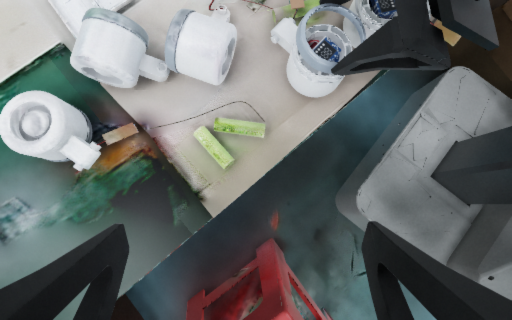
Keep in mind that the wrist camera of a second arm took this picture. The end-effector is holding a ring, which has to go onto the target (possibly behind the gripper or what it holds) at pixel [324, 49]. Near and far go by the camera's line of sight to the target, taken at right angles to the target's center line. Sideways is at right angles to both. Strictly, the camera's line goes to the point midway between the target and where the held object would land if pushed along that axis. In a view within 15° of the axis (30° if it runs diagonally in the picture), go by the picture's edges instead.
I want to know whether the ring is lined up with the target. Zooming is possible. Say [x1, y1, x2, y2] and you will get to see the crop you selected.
[280, 0, 390, 110]
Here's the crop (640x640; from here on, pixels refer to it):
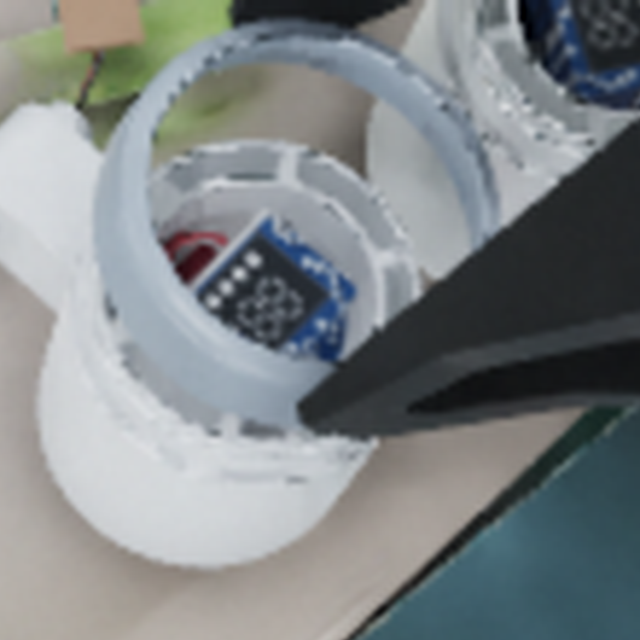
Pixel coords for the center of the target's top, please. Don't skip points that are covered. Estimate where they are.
[260, 290]
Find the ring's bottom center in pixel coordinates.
[288, 238]
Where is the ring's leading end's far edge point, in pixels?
[366, 80]
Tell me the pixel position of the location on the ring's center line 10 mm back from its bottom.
[313, 202]
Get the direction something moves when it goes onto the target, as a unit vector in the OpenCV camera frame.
[-0.03, 0.14, 0.99]
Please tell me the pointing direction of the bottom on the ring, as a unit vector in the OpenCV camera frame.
[-0.13, 0.15, 0.98]
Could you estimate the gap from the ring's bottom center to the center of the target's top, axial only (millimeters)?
15.3
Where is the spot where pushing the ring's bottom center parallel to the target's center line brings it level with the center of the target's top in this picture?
[262, 289]
